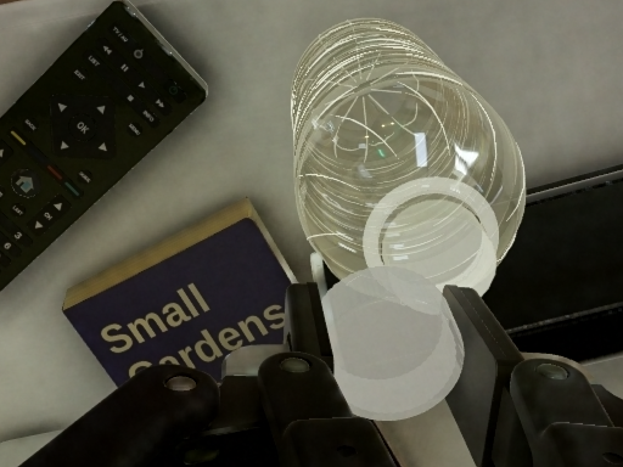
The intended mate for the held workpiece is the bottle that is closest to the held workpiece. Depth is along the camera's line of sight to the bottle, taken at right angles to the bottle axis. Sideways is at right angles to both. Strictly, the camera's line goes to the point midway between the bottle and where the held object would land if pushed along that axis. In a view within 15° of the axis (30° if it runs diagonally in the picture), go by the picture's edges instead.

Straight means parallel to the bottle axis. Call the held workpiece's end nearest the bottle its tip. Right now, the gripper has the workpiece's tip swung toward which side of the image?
Left
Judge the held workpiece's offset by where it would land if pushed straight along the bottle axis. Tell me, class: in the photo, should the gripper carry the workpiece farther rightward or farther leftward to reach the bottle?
It should carry it farther rightward.
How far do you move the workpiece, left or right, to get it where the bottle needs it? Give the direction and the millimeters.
16 mm right
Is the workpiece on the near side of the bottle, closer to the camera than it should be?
No
